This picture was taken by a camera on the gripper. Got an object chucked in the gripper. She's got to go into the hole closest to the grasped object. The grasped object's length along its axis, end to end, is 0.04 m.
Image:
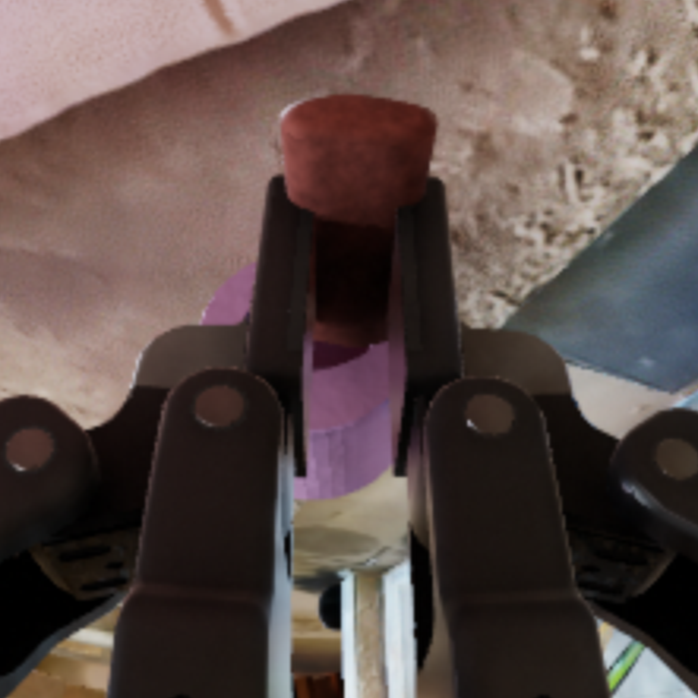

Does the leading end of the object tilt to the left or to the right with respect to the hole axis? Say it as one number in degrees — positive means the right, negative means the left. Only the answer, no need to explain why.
-2
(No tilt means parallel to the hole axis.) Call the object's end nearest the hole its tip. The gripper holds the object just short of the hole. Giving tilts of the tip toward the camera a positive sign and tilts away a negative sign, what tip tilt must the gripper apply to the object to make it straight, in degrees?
-5°
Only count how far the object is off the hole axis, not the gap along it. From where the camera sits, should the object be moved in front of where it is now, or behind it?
behind
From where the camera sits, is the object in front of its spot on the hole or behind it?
in front
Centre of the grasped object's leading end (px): (350, 321)
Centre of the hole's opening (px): (306, 332)
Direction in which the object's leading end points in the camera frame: [-0.12, 0.75, 0.65]
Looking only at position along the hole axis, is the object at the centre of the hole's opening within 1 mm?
No
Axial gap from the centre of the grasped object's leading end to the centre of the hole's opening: 9.1 mm
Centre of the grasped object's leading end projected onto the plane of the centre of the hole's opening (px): (351, 351)
